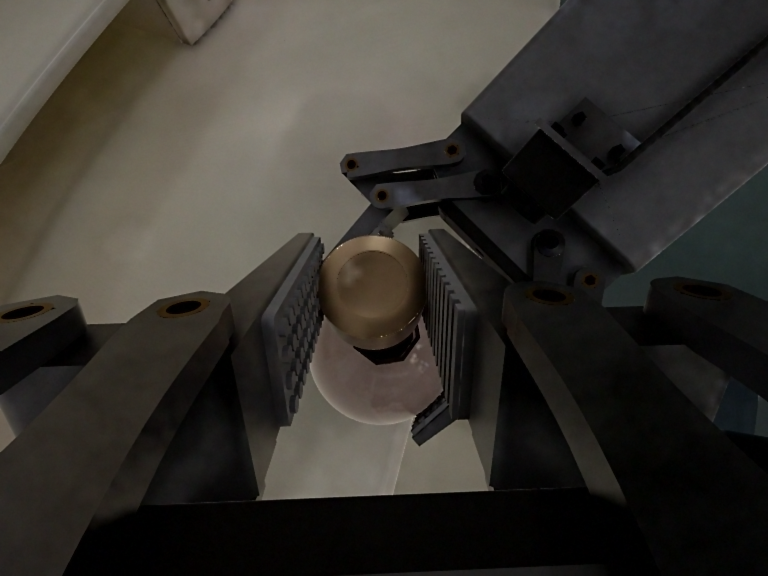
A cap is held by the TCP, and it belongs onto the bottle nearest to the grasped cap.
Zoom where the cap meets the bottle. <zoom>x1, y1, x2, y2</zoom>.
<zoom>320, 250, 480, 410</zoom>
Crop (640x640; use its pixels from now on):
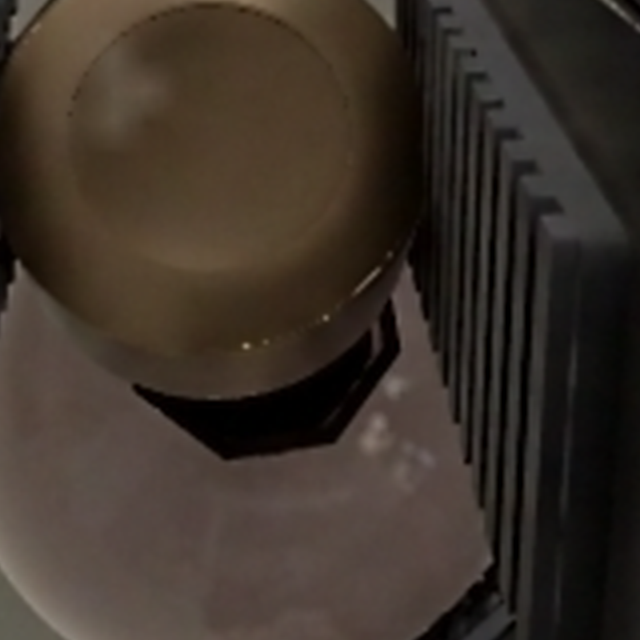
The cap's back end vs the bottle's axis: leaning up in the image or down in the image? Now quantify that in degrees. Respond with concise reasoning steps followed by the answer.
Lower end at (215,205)
10 mm back along its center line: (211,158)
If it were straight, that would be at (212,178)
The difference has a component of 21.0 px up in the image
At about 14.49 px/mm, that's 21.0 / 14.49 = 1.4 mm
Its back end leans asin(1.4 / 10) = 8° that way, so its lower end points down in the image
Answer: up, 8 degrees
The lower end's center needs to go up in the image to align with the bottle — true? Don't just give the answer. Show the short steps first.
Lower end at (215,205), bottle at (261,315)
Gap along the axis ≈ 14.3 mm
Pushed straight on, it lands at (218,237)
Its miss has a component of 77.9 px up in the image
Scale that way ≈ 11.93 px/mm
Offset = 77.9 / 11.93 = 6.5 mm
Answer: no
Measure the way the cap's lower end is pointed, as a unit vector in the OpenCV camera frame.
[0.00, 0.36, 0.93]
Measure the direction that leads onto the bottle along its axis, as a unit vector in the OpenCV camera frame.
[-0.01, 0.22, 0.98]
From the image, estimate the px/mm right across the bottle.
12.1
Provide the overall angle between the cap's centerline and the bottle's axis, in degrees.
8 degrees
